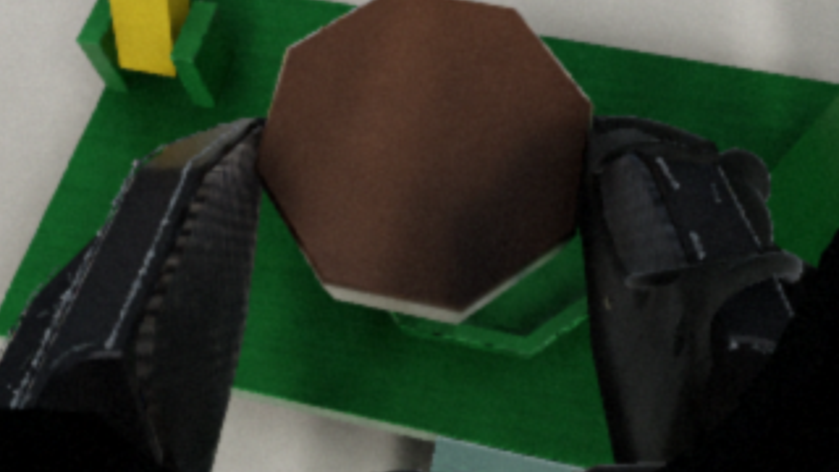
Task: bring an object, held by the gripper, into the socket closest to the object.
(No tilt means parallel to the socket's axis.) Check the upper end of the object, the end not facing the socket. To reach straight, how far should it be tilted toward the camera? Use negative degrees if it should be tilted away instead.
-10°
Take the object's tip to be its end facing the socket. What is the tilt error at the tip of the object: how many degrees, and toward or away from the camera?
10° away from the camera
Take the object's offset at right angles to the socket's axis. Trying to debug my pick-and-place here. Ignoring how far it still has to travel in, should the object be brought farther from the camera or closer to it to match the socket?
Farther
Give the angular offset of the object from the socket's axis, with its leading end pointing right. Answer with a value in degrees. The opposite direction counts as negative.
-1
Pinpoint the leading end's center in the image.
(424, 170)
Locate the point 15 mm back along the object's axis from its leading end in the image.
(425, 141)
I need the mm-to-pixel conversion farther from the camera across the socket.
4.9
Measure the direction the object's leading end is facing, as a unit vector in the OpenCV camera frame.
[0.01, 0.35, 0.94]
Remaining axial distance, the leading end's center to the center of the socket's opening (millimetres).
25.4 mm
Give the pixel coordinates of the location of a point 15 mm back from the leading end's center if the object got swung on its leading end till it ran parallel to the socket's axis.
(424, 124)
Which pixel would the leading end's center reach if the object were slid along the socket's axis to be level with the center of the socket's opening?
(425, 229)
